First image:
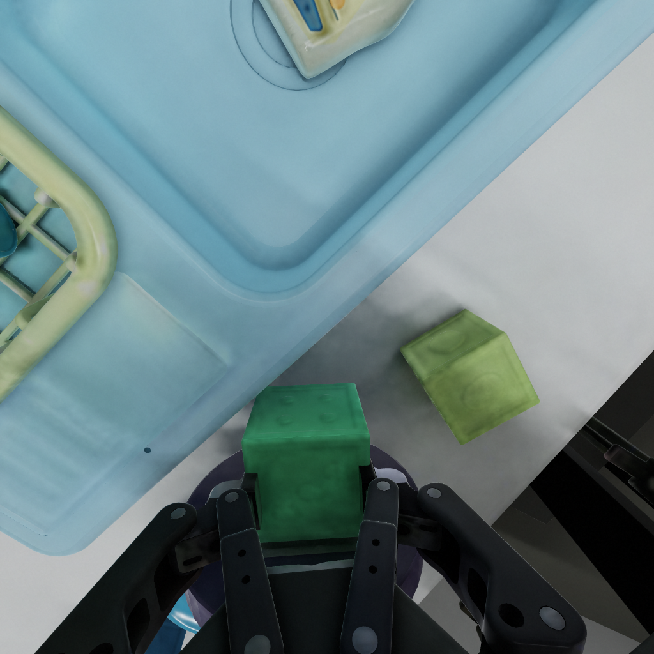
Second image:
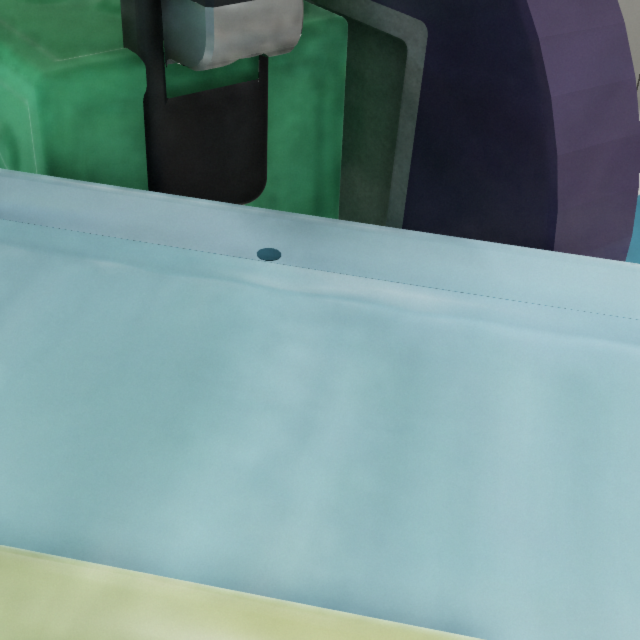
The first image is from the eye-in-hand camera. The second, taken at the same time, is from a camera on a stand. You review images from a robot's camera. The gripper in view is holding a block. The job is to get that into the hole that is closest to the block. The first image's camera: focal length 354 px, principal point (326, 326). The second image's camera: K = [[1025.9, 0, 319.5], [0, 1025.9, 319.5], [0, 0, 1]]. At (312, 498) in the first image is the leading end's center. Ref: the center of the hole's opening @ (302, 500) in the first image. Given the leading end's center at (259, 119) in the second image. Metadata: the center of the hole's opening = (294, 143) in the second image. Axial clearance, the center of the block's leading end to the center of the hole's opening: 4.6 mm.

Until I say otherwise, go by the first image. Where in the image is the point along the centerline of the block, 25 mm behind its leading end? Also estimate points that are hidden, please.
(310, 458)
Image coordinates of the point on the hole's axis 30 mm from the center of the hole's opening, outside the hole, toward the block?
(299, 454)
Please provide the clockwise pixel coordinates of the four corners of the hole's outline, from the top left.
(258, 468), (348, 462), (361, 542), (241, 551)
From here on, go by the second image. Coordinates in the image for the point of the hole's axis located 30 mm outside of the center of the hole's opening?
(159, 173)
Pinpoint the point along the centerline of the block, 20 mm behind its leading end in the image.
(168, 141)
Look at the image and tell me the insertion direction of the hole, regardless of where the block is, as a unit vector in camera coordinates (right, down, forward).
[0.79, -0.27, 0.55]
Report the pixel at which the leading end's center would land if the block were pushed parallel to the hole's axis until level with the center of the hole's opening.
(278, 115)
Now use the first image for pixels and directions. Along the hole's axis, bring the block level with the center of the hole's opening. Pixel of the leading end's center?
(312, 505)
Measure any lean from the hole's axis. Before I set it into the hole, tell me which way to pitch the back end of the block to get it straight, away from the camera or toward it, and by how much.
Toward the camera by 3°
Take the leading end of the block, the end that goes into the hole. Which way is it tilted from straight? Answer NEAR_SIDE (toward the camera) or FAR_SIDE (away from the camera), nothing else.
NEAR_SIDE
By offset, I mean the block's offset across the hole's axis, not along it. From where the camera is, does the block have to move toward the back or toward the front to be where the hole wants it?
back
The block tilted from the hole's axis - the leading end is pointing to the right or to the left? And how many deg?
1° left
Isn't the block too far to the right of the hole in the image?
Yes
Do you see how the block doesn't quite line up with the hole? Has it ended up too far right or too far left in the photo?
It's ended up too far right.
